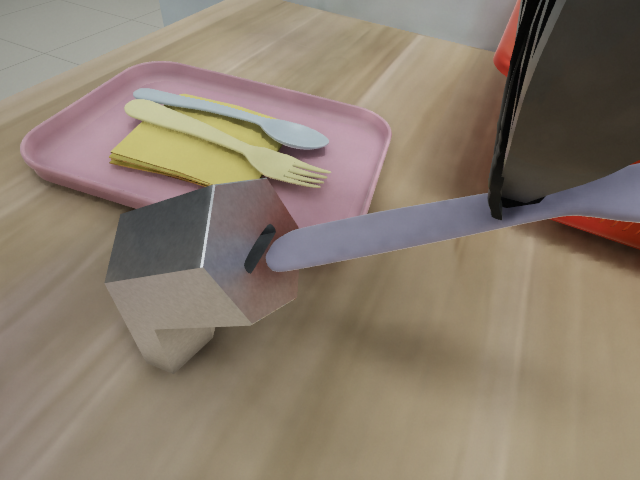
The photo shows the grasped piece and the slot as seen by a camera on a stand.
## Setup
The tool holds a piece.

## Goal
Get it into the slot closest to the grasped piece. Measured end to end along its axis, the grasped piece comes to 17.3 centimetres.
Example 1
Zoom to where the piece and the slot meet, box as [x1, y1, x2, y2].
[190, 110, 460, 380]
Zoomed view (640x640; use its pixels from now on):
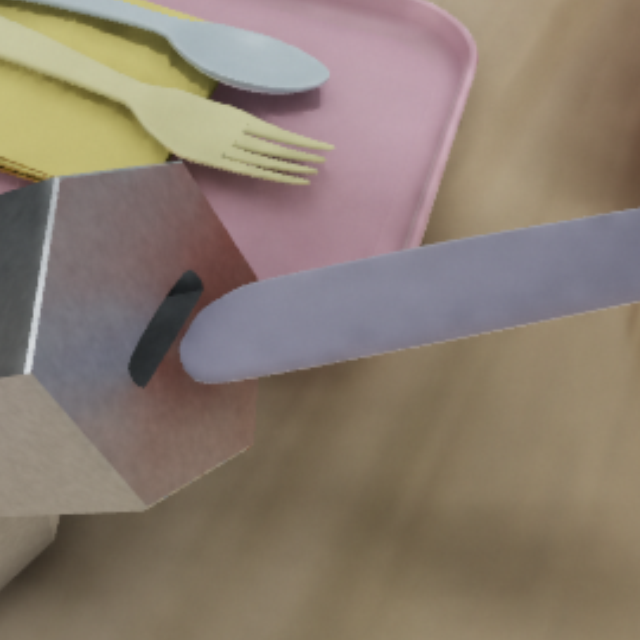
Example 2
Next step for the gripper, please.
Shift the piece 2.2 mm toward the top of the picture and 1.3 mm toward the viewer. Then guide it straight in.
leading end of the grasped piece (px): (189, 335)
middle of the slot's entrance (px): (166, 323)
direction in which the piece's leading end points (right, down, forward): [-0.83, 0.15, 0.54]
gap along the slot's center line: 2.9 mm
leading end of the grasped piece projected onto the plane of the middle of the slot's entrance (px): (174, 337)
